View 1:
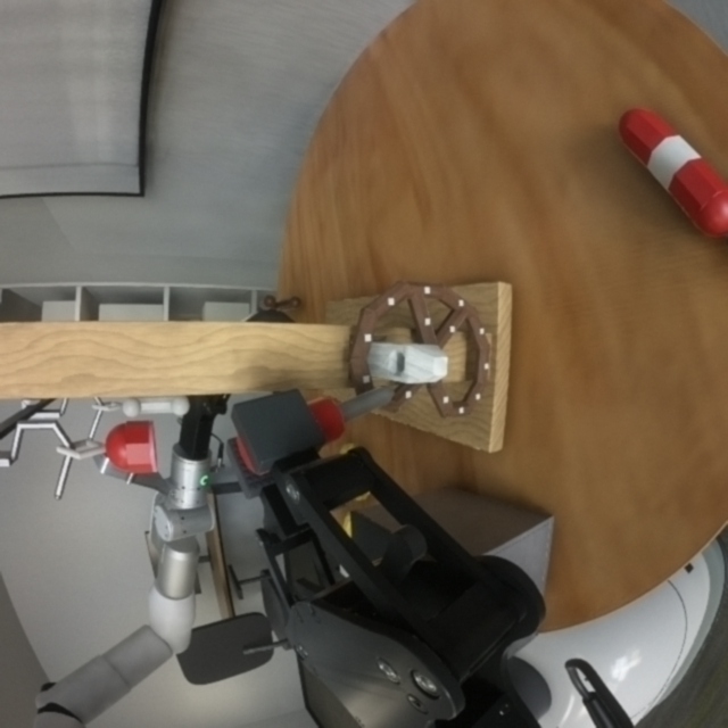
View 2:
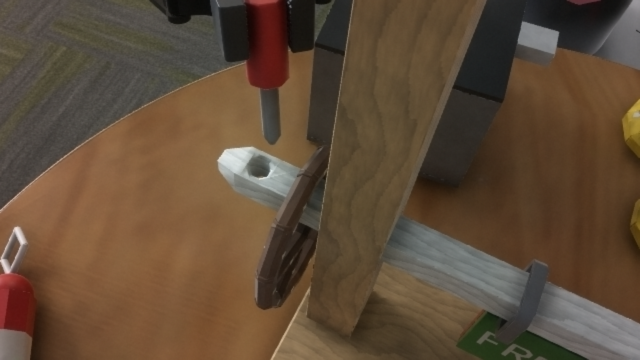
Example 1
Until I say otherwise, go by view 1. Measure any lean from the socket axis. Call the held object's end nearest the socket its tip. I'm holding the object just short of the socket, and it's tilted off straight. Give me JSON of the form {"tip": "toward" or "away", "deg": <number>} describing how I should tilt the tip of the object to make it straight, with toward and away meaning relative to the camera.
{"tip": "toward", "deg": 9.0}
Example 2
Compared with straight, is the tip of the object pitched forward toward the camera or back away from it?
The tip is pitched back away from the camera.
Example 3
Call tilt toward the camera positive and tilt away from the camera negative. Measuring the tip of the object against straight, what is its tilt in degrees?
-9.0°
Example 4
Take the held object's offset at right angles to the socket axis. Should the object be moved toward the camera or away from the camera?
toward the camera
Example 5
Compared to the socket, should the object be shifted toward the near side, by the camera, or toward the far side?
Toward the near side, 1 mm.
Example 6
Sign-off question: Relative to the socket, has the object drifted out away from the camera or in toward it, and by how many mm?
Out away from the camera, 1 mm
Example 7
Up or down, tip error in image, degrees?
Up 14.1°
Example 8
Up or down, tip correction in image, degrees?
Down 14.1°
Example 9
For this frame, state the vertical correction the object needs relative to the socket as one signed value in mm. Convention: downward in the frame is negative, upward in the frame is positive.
+10 mm
